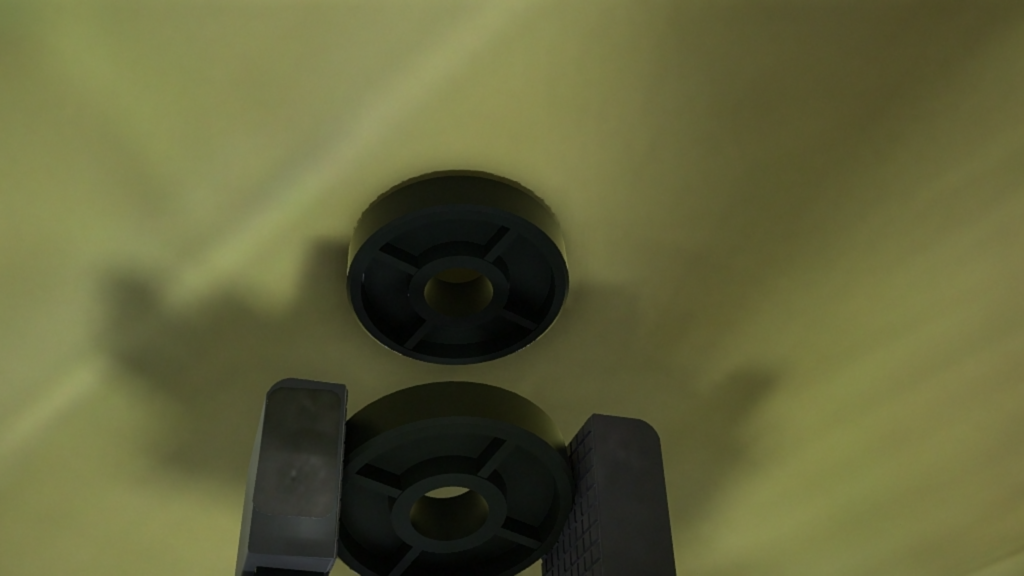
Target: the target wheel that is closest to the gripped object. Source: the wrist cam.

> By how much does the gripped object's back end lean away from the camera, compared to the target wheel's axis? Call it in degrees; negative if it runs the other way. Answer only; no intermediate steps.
-8
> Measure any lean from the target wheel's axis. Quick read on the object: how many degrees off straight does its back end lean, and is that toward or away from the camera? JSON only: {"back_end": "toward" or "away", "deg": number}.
{"back_end": "toward", "deg": 8}
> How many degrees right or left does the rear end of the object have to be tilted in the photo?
3° left.
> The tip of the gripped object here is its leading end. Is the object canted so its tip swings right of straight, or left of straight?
Left
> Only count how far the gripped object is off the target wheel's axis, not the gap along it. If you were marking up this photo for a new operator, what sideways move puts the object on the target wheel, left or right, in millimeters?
Right, 2.1 mm
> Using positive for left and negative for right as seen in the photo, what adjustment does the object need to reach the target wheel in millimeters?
-2.1 mm
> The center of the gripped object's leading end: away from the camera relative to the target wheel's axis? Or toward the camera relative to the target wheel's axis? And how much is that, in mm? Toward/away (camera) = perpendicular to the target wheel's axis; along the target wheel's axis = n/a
away, 5.5 mm
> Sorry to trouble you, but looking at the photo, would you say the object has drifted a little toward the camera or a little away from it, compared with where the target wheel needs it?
away
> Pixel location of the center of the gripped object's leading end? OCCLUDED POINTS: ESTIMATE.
x=445, y=471
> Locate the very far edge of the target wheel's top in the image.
x=460, y=368
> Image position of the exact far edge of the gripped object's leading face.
x=448, y=552
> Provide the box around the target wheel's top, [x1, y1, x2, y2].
[347, 207, 568, 367]
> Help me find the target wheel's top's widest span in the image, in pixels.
223 px
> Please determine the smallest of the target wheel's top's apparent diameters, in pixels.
160 px
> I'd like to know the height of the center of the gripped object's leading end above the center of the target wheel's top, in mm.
22.1 mm
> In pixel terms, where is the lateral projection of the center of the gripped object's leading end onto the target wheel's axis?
x=464, y=439
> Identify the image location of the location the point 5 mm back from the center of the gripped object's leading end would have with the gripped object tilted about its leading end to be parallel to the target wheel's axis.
x=445, y=510
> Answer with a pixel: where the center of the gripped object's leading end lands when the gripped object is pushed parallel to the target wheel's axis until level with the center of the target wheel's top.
x=442, y=325
